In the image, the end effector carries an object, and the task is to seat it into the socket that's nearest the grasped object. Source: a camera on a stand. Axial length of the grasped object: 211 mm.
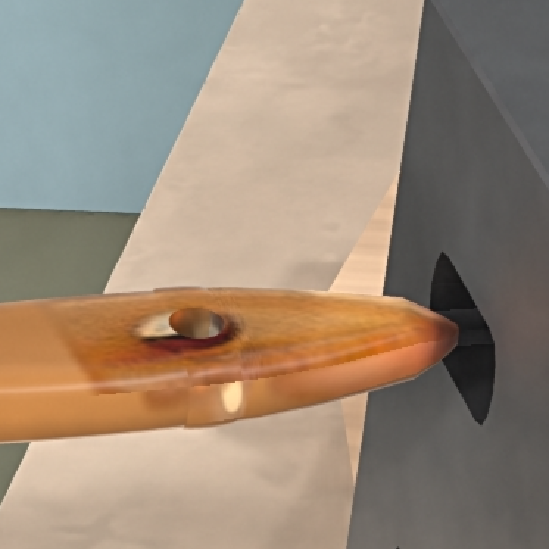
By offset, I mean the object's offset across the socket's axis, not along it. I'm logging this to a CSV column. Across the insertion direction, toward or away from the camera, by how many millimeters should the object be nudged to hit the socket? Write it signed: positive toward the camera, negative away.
-5.1
